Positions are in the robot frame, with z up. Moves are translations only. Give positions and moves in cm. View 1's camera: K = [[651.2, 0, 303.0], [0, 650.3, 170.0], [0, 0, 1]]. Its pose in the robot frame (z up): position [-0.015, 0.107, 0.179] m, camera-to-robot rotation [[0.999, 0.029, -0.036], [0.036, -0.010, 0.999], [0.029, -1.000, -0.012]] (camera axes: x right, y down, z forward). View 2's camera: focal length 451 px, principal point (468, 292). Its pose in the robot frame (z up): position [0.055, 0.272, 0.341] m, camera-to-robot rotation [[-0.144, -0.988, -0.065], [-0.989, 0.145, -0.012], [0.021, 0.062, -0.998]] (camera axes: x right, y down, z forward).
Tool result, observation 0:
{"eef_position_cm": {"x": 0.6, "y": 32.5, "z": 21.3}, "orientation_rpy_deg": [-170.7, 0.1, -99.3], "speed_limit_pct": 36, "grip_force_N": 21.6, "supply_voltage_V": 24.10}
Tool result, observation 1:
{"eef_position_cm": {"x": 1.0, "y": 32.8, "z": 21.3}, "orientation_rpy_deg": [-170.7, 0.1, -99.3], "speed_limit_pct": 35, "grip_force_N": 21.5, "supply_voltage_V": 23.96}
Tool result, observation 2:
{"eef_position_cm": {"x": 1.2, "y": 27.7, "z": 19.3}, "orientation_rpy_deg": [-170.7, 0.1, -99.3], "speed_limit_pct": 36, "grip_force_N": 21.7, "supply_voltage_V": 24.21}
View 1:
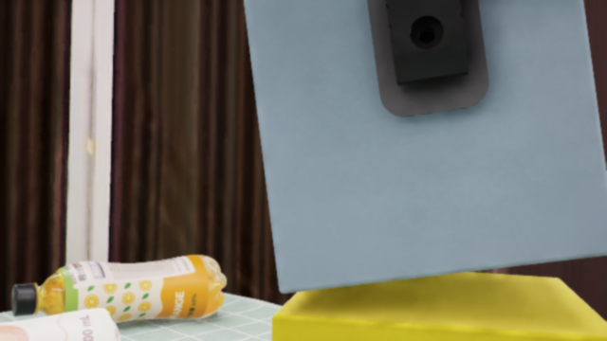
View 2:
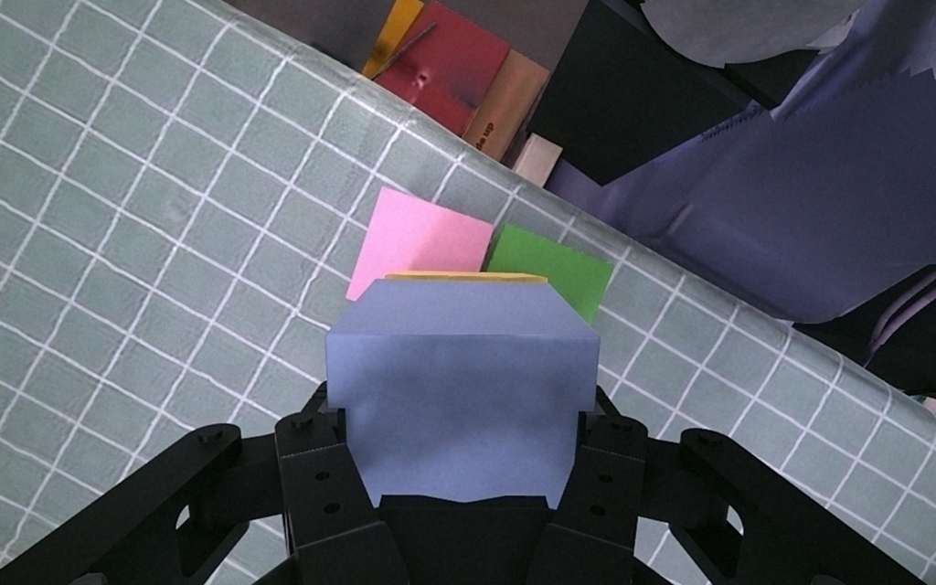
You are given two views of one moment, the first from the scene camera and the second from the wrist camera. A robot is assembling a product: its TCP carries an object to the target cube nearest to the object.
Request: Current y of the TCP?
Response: 27.7 cm
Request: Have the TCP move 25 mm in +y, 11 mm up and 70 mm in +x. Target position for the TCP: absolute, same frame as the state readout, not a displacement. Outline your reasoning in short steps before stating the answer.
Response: Now at {"x": 1.2, "y": 27.7, "z": 19.3}
Move by {"x": 7.0, "y": 2.5, "z": 1.1}
x: 1.2 + 7.0 = 8.2
y: 27.7 + 2.5 = 30.2
z: 19.3 + 1.1 = 20.4
So: {"x": 8.2, "y": 30.2, "z": 20.4}
